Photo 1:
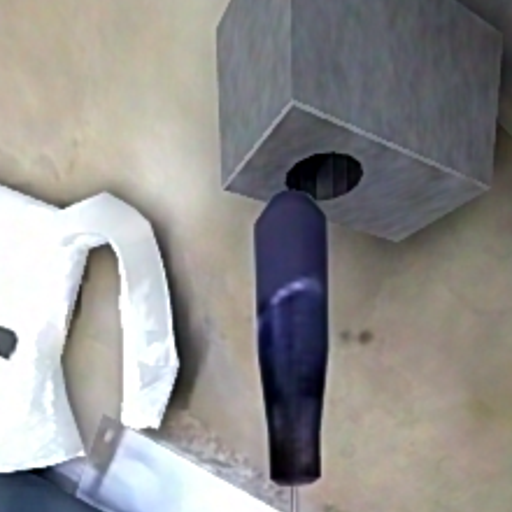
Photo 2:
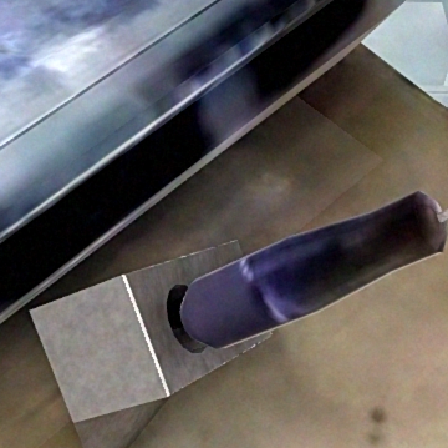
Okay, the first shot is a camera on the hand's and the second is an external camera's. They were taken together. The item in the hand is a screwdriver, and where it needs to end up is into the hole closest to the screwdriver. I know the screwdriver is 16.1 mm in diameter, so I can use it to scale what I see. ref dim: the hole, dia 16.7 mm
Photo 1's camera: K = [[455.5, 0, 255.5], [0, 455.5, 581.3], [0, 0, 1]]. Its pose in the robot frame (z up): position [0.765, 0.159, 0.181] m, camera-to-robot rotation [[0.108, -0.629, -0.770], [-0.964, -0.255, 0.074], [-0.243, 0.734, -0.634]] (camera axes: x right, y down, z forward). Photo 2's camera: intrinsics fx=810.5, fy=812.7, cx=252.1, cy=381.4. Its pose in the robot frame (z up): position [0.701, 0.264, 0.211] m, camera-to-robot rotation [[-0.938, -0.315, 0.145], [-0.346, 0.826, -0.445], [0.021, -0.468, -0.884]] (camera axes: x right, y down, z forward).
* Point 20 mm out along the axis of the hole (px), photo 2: [262, 294]

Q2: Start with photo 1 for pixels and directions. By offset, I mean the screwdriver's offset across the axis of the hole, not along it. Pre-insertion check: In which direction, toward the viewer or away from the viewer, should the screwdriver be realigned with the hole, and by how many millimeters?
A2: Away from the viewer, 4.8 mm

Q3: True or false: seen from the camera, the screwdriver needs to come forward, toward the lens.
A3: False
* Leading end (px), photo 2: [194, 320]
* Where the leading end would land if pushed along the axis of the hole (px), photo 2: [170, 328]
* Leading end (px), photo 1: [290, 205]
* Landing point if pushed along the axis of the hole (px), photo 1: [290, 167]
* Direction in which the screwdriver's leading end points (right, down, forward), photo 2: [-0.80, 0.27, 0.53]
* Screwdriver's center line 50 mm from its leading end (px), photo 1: [293, 452]
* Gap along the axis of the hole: 6.6 mm
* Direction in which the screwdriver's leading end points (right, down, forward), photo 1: [-0.03, -0.99, -0.16]
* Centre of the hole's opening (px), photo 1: [323, 178]
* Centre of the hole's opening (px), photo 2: [188, 318]

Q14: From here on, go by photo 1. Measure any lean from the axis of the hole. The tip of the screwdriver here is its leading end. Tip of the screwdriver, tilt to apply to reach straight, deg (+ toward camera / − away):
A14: 4°

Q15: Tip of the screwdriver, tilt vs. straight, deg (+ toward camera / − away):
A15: -4°
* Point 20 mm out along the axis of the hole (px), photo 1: [323, 283]

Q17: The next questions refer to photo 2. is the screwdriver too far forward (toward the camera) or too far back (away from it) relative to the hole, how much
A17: too far forward, 8.5 mm
